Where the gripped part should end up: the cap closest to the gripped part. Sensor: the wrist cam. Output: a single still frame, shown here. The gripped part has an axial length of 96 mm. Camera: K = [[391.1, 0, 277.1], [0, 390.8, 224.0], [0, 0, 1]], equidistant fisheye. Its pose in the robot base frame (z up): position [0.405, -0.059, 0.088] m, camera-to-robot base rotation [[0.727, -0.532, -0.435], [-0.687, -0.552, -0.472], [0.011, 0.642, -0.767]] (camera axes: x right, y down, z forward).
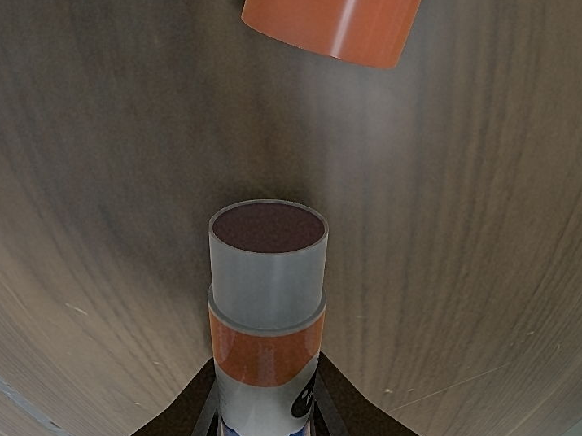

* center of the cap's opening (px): (320, 36)
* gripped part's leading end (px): (268, 223)
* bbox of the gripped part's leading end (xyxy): [208, 199, 328, 254]
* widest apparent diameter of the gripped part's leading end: 120 px
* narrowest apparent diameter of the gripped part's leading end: 56 px
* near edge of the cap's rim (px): (314, 51)
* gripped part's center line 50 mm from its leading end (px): (265, 383)
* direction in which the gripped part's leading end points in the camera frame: [0.03, -0.89, -0.46]
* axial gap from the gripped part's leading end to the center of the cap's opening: 37.1 mm
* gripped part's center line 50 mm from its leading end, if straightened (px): (228, 349)
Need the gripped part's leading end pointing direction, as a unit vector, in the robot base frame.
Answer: [0.69, 0.69, -0.21]
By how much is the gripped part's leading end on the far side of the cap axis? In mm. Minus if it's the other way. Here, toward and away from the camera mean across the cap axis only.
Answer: -5.7
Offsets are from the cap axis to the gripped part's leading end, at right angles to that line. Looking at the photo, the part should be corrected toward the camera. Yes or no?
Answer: No
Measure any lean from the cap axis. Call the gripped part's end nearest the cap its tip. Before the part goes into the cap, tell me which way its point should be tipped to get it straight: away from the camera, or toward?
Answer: Toward
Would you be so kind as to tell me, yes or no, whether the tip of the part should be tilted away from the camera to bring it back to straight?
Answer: No
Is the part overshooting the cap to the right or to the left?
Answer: right
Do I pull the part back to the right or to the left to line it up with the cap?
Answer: left
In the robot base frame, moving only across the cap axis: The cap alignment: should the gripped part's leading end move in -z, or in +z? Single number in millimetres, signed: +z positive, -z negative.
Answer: -5.9
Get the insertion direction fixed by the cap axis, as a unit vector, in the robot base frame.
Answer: [0.85, 0.53, 0.00]
